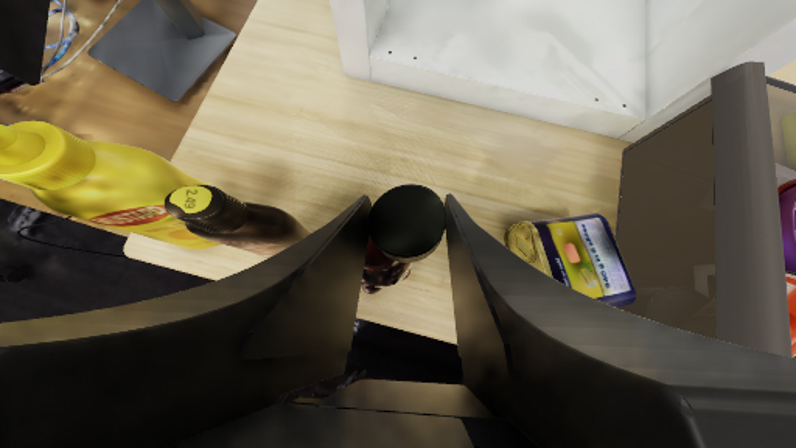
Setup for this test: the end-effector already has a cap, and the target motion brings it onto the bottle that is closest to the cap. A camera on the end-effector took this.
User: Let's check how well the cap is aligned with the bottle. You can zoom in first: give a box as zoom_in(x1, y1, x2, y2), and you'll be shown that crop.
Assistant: zoom_in(300, 130, 520, 350)
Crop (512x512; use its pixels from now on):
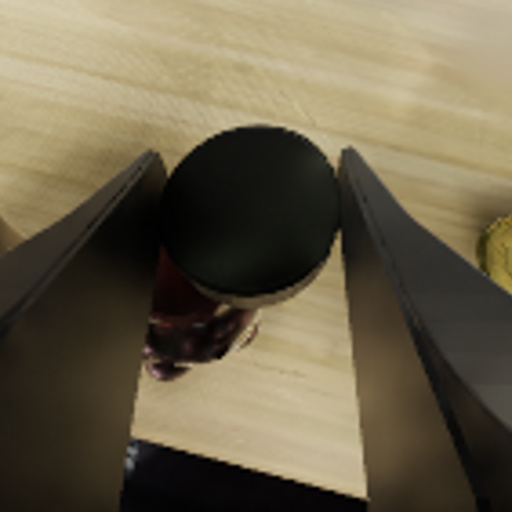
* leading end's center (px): (252, 225)
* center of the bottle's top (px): (176, 253)
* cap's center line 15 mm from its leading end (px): (247, 208)
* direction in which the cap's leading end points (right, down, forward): [0.10, 0.24, 0.97]
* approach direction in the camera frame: [-0.03, 0.26, 0.96]
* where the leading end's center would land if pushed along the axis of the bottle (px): (249, 236)
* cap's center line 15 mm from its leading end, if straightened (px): (257, 207)
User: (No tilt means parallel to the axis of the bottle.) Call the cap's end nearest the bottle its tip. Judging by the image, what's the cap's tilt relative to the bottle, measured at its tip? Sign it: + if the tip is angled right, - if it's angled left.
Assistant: 8°
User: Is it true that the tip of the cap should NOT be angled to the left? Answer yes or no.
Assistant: no
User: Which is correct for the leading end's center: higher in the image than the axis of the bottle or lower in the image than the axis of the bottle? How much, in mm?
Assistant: higher, 4 mm
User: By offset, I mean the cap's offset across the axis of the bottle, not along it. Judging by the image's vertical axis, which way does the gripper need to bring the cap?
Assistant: Down
